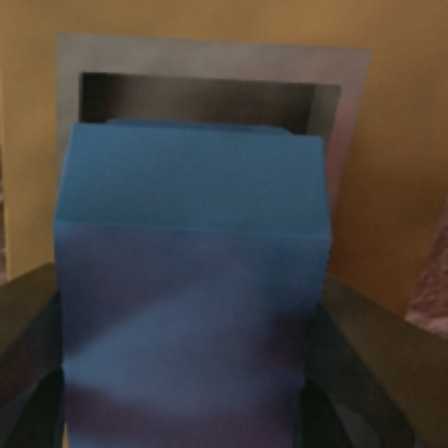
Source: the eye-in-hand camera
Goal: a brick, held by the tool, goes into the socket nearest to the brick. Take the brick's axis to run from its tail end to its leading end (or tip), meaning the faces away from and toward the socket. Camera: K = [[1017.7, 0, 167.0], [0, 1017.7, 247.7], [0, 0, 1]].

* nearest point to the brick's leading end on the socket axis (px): [190, 278]
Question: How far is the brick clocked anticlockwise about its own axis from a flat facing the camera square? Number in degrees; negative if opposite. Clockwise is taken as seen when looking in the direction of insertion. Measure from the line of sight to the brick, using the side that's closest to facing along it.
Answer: 0
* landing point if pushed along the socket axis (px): [187, 261]
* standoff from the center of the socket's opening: 3.7 mm
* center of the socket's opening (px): [189, 261]
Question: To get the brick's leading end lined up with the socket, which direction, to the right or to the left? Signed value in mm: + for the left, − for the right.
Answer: -0.3
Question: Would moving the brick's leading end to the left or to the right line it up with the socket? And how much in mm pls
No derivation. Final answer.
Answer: 0.3 mm right
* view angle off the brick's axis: 45 degrees
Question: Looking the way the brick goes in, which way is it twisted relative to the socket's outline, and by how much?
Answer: Counterclockwise, 3°
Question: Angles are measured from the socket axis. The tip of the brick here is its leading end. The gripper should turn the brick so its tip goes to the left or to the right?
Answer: So the tip goes to the left.
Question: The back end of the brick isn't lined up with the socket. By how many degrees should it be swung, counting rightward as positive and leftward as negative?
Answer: +4°
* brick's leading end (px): [188, 278]
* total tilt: 4 degrees
